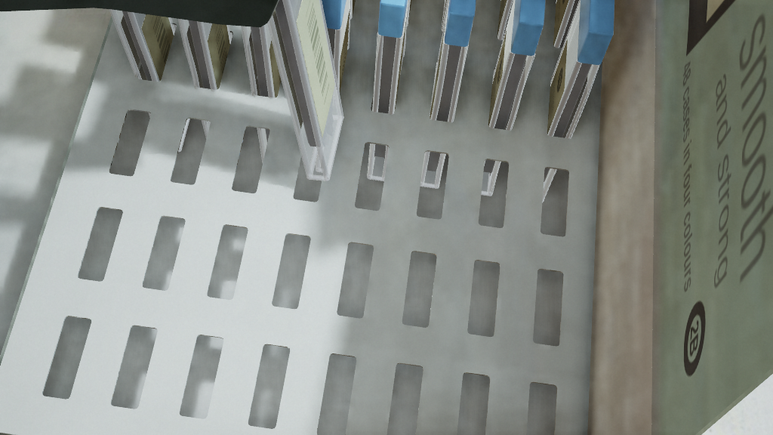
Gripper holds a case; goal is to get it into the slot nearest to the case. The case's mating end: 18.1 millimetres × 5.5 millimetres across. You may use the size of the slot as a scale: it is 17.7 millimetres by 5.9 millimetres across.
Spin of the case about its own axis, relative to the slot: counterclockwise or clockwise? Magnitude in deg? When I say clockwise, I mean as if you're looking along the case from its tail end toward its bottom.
1.5° clockwise
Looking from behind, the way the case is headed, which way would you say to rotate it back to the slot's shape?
Counterclockwise.
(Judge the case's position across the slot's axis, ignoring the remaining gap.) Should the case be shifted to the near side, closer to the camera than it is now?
Yes
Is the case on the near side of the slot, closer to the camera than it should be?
No
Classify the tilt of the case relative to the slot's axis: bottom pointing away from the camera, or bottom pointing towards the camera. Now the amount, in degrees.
4.4° towards
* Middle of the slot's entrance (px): (311, 167)
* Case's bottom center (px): (325, 148)
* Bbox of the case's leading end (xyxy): [306, 115, 344, 182]
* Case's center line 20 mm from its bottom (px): (313, 93)
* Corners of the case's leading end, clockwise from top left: (322, 115), (344, 117), (330, 182), (306, 180)
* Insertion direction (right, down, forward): [-0.05, 0.45, 0.89]
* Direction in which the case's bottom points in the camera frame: [0.08, 0.51, 0.86]
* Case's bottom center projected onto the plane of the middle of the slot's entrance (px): (326, 159)
